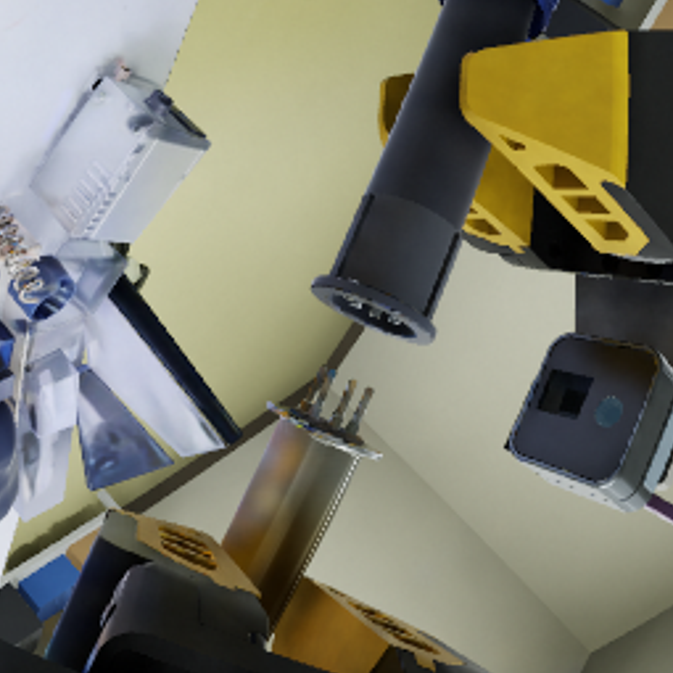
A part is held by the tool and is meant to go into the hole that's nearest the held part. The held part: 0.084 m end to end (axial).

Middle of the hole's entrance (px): [371, 316]
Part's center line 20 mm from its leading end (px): [312, 457]
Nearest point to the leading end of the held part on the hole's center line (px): [345, 373]
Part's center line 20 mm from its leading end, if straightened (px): [311, 457]
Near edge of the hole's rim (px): [374, 307]
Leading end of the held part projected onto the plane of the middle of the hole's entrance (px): [373, 321]
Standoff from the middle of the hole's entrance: 14 mm

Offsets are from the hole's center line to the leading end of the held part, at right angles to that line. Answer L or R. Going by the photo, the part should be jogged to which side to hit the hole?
L

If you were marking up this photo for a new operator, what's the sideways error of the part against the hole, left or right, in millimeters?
Right, 1 mm
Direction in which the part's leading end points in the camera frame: [0.41, -0.91, -0.09]

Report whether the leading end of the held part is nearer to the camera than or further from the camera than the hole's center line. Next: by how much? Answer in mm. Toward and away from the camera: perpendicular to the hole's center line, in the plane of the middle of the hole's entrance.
Can't tell exactly from this view: probably between 2 mm further and 15 mm further. I'd look again from closer, or from another side.

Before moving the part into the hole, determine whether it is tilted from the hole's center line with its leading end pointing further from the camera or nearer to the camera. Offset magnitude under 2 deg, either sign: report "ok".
Nearer
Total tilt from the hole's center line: 5 deg
